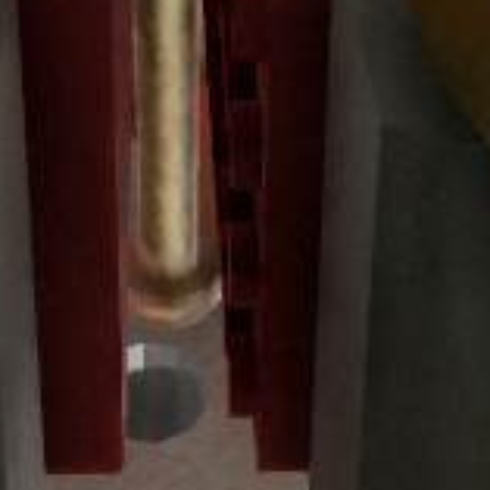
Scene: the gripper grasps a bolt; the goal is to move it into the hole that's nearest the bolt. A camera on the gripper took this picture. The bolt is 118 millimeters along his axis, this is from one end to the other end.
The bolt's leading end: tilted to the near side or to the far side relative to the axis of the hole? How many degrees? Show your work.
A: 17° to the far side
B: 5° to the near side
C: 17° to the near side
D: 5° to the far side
Leading end at [169, 295]
20 mm back along its center line: [167, 102]
If it were straight, that would be at [169, 117]
The difference has a component of 16.2 px to the far side
At about 9.64 px/mm, that's 16.2 / 9.64 = 1.7 mm
Its back end leans asin(1.7 / 20) = 5° that way, so its leading end points to the near side
=> B
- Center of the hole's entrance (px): [148, 391]
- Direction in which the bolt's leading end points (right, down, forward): [0.01, 0.75, 0.66]
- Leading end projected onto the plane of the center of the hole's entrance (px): [168, 385]
